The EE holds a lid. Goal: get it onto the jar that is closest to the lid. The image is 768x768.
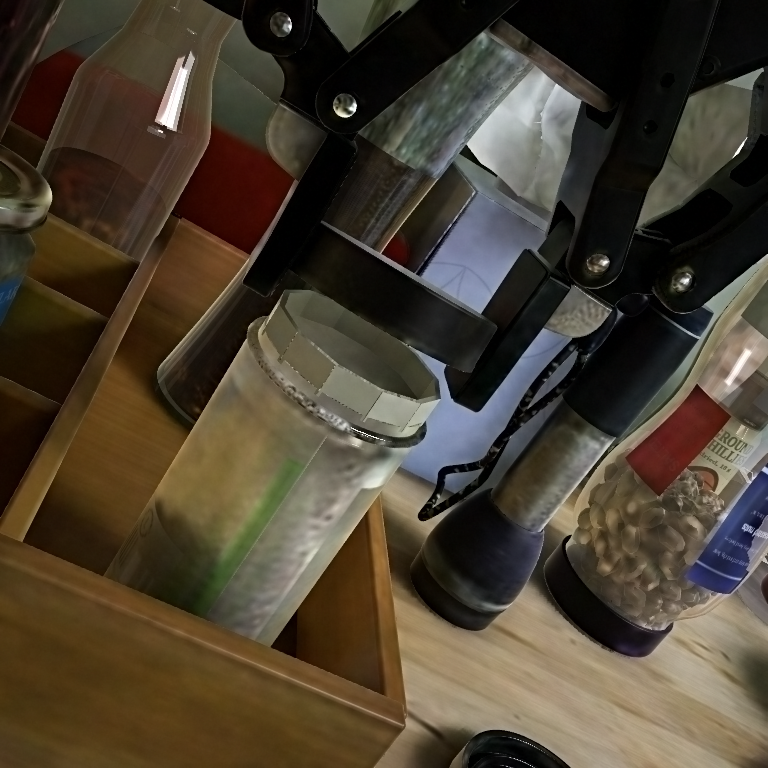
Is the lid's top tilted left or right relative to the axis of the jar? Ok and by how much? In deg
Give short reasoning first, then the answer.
Bottom at (377, 316)
10 mm back along its center line: (399, 278)
If it were straight, that would be at (401, 280)
The difference has a component of 2.3 px left
At about 4.4 px/mm, that's 2.3 / 4.4 = 0.5 mm
Its top leans asin(0.5 / 10) = 3° that way, so its bottom points right
Final answer: left, 3°

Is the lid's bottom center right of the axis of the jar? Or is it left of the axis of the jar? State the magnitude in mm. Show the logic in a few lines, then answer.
Bottom at (377, 316), jar at (362, 343)
Gap along the axis ≈ 7.3 mm
Pushed straight on, it lands at (361, 341)
Its miss has a component of 2.1 px left
Scale that way ≈ 4.31 px/mm
Offset = 2.1 / 4.31 = 0.5 mm
Final answer: left, 0.5 mm

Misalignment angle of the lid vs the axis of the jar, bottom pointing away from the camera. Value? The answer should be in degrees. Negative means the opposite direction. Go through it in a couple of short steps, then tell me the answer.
Bottom at (377, 316)
10 mm back along its center line: (399, 278)
If it were straight, that would be at (401, 280)
The difference has a component of 2.0 px away from the camera
At about 1.02 px/mm, that's 2.0 / 1.02 = 2.0 mm
Its top leans asin(2.0 / 10) = 12° that way, so its bottom points towards the camera
Final answer: -12

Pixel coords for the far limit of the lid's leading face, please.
(383, 310)

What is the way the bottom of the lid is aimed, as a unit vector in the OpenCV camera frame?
[-0.50, 0.85, 0.14]
